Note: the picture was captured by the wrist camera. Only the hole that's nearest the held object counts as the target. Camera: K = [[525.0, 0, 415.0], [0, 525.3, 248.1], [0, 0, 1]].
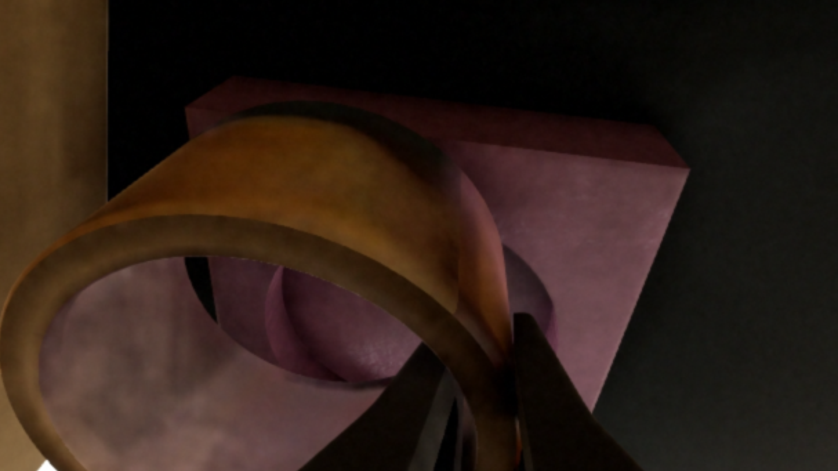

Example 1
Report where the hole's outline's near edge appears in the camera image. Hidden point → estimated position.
[449, 219]
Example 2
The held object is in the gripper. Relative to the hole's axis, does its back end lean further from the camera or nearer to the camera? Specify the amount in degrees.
nearer, 1°
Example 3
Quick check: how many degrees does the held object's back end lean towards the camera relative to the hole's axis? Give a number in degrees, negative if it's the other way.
1
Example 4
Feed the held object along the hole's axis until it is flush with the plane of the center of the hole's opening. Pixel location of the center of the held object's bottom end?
[340, 244]
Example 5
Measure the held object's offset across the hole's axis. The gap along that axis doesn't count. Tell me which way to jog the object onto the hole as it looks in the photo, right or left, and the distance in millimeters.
Right, 25 millimeters
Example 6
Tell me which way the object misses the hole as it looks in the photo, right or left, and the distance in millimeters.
Left, 25 millimeters
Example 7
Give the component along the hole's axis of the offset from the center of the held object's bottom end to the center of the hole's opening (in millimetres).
14 mm
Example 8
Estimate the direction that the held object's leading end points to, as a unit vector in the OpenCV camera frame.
[0.09, -0.52, 0.85]
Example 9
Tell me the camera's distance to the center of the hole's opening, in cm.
15.5 cm
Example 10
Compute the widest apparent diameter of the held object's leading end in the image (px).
358 px
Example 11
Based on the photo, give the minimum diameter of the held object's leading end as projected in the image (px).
289 px
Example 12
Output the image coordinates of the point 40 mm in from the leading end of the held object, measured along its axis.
[273, 404]
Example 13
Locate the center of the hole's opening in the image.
[408, 341]
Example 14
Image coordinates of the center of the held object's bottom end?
[327, 275]
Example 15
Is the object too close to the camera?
Yes.
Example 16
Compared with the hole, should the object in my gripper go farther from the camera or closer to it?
It should go farther from the camera.
